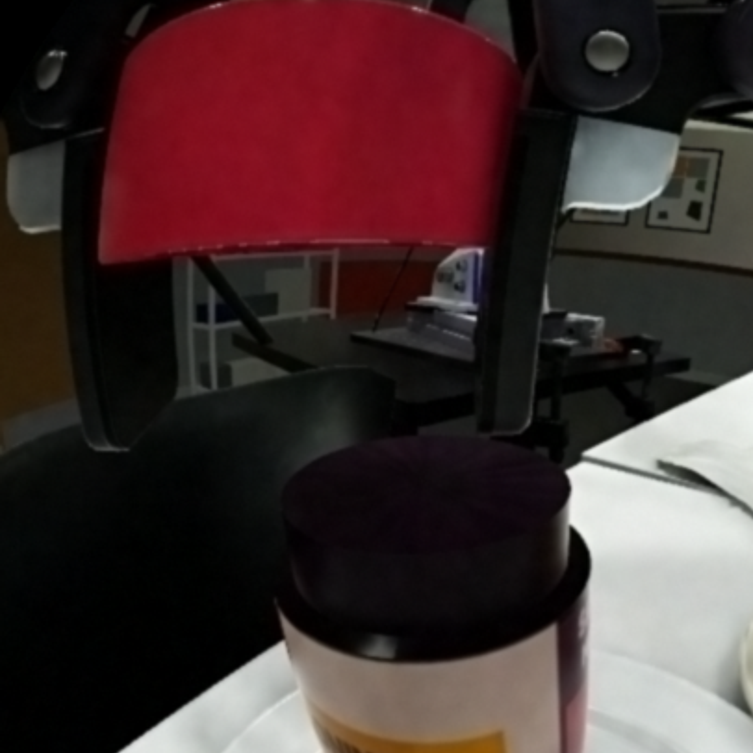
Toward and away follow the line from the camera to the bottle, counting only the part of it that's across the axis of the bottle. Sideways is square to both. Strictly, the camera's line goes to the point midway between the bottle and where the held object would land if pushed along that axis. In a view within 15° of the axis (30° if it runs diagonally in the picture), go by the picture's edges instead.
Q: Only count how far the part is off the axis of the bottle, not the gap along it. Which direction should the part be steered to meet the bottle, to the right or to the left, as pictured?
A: It should be steered to the right.
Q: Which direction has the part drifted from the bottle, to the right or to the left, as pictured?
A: It has drifted to the left.
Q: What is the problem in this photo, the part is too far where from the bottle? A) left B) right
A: A
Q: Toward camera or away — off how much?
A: 1.9 mm toward the camera.
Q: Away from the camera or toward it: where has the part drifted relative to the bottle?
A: Toward it
